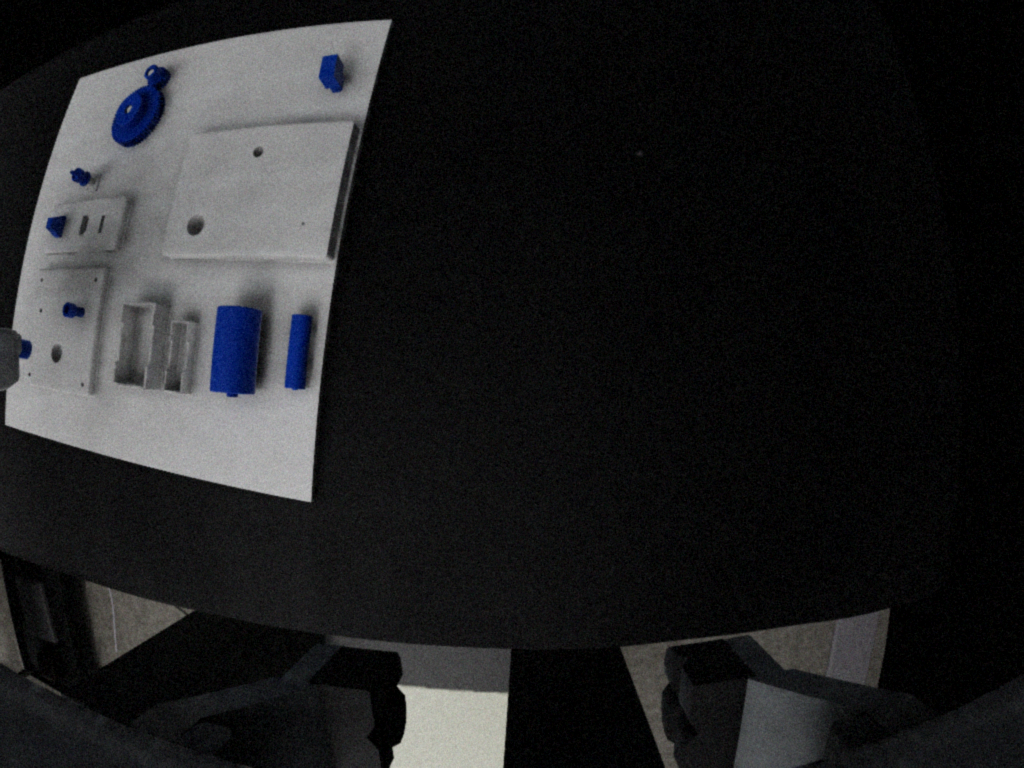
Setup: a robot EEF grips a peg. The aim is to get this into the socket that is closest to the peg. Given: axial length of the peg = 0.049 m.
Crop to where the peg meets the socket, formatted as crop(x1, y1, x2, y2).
crop(0, 300, 100, 400)
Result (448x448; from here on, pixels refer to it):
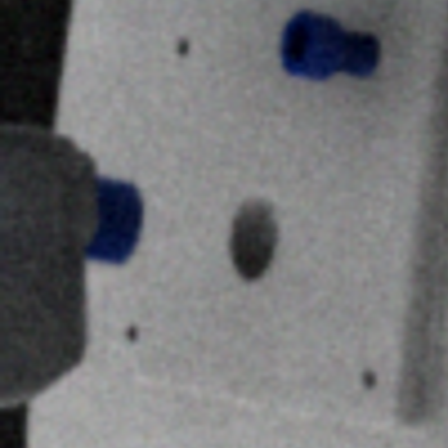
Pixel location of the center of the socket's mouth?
x=252, y=237
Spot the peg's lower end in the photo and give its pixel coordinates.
x=123, y=223
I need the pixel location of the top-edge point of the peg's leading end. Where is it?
x=130, y=181
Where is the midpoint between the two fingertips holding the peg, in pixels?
x=48, y=190
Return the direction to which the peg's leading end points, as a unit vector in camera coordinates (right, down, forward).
[0.04, 0.10, 0.99]
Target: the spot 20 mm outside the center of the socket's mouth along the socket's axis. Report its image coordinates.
x=182, y=229
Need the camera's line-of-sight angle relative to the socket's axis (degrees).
53 degrees
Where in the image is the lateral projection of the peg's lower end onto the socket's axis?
x=124, y=223
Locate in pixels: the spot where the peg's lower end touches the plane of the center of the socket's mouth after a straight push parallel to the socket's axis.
x=252, y=237
